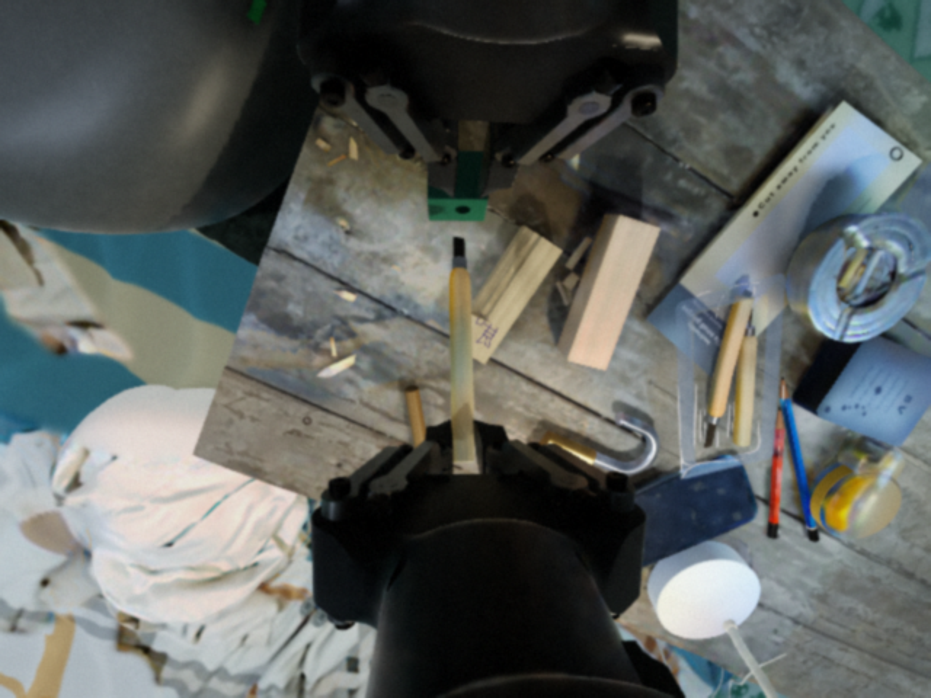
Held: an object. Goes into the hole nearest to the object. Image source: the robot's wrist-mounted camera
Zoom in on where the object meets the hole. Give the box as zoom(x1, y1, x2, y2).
zoom(380, 160, 530, 310)
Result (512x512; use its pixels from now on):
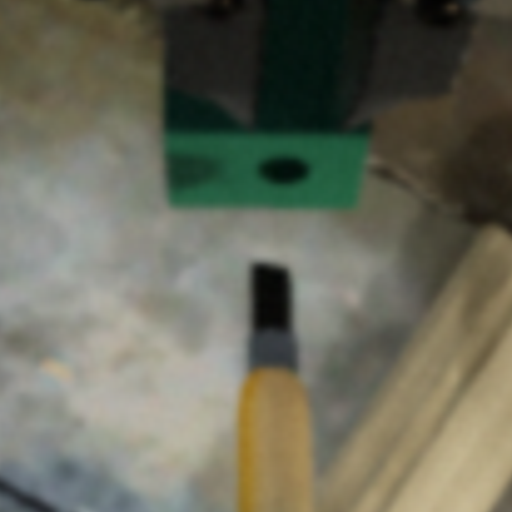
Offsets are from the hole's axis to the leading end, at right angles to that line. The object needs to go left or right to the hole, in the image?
Right
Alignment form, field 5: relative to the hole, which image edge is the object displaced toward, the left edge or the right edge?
Left edge
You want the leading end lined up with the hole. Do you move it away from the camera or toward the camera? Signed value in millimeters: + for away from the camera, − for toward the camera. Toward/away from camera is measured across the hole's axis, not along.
+2.4
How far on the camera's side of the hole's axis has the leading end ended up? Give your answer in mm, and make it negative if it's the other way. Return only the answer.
+2.4
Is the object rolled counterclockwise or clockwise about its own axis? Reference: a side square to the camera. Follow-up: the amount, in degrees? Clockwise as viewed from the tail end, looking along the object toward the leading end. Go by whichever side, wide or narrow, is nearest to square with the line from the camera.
Can't tell exactly from this view: probably between 63° clockwise and 17° clockwise. A closer look or another angle would help.
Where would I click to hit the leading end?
[270, 263]
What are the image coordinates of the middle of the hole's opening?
[283, 170]
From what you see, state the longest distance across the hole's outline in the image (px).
54
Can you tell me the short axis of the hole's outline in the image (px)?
27
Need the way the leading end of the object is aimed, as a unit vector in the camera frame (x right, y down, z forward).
[-0.02, -0.98, 0.19]
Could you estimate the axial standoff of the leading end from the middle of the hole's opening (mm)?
18.4
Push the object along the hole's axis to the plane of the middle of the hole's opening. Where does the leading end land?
[268, 163]
